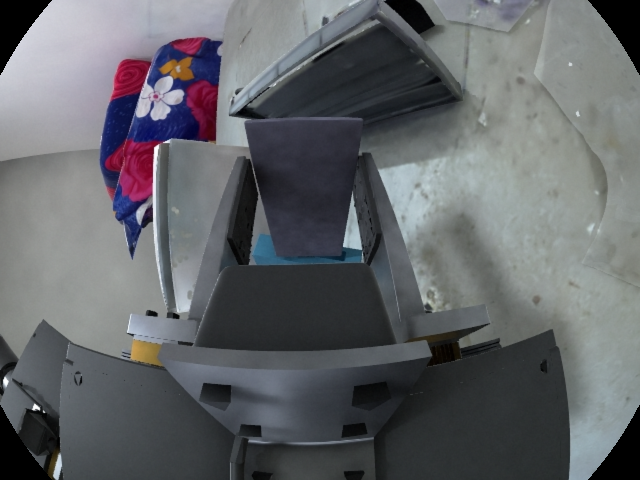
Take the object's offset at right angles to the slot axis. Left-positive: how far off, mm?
1.7 mm

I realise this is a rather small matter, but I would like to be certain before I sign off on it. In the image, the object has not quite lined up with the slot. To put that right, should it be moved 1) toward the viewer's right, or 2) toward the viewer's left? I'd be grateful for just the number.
1

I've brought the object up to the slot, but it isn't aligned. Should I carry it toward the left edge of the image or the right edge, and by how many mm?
The right edge, 1.7 mm

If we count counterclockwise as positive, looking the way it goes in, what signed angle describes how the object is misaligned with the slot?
12°

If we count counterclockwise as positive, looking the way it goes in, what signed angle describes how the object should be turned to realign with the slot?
-12°

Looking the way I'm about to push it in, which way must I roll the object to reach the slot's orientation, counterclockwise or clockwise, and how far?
Clockwise, 12°.

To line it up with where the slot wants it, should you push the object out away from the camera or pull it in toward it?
Push out
